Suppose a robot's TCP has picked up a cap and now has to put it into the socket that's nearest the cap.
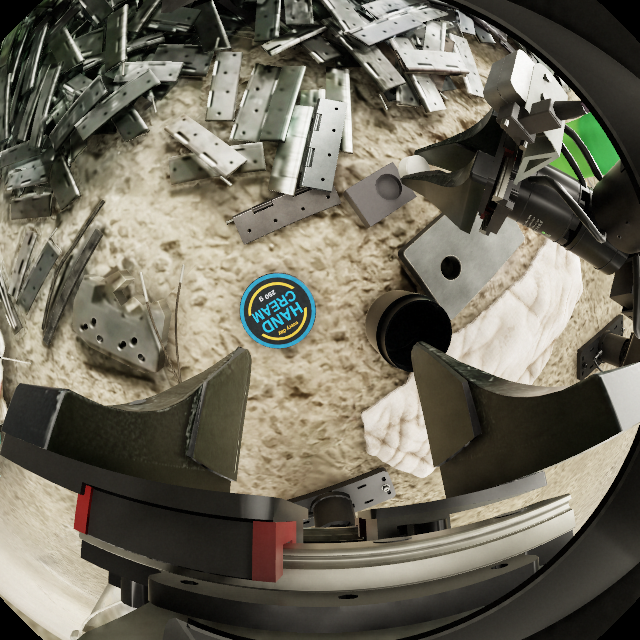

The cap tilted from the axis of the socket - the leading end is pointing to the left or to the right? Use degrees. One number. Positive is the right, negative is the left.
-14.0
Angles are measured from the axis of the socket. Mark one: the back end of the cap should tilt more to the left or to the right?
left
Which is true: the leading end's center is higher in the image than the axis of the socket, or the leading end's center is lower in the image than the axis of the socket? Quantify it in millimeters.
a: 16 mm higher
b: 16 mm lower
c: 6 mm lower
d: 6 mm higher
d
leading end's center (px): (409, 171)
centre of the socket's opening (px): (388, 186)
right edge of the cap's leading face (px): (421, 173)
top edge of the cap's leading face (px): (410, 157)
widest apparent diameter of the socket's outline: 28 px
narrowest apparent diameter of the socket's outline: 25 px
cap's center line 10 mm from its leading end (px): (415, 170)
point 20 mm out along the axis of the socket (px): (394, 182)
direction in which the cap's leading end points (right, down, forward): [-0.33, -0.30, 0.90]
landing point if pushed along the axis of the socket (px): (394, 182)
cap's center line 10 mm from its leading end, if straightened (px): (413, 168)
